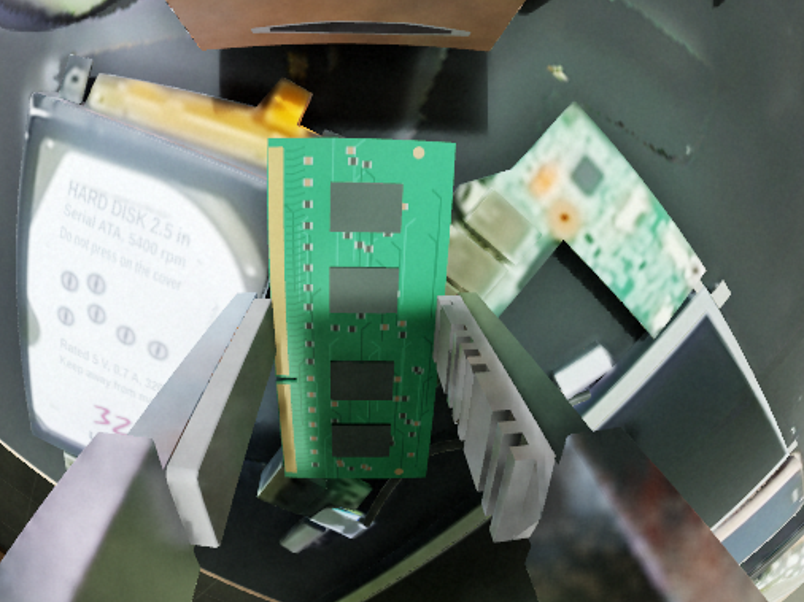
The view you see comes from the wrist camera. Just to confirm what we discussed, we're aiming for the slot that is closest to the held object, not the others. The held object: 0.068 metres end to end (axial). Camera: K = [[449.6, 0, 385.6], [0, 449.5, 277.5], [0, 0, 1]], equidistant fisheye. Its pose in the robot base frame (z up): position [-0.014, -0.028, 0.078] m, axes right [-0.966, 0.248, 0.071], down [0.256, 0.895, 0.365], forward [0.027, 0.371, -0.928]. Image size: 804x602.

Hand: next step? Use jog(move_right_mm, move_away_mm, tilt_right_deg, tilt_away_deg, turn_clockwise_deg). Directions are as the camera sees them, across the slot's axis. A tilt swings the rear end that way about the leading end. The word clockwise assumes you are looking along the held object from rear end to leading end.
jog(-0.4, -0.4, 1, -15, 0)
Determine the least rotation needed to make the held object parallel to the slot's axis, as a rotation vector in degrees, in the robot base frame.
[14, -4, 1]
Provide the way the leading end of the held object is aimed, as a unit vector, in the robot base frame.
[-0.29, -0.95, -0.06]
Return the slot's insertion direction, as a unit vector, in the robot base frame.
[-0.26, -0.91, -0.32]
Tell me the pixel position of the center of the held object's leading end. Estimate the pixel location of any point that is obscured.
[361, 138]
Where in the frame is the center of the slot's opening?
[361, 27]
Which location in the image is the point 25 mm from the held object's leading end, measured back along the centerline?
[357, 288]
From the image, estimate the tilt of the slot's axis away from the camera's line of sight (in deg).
61
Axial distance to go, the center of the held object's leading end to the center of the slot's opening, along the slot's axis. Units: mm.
19.9 mm
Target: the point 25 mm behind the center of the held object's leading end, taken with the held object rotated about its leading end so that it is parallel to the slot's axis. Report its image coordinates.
[361, 296]
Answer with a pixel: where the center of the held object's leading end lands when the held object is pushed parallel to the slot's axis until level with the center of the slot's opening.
[363, 28]
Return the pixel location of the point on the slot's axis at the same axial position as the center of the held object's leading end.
[359, 137]
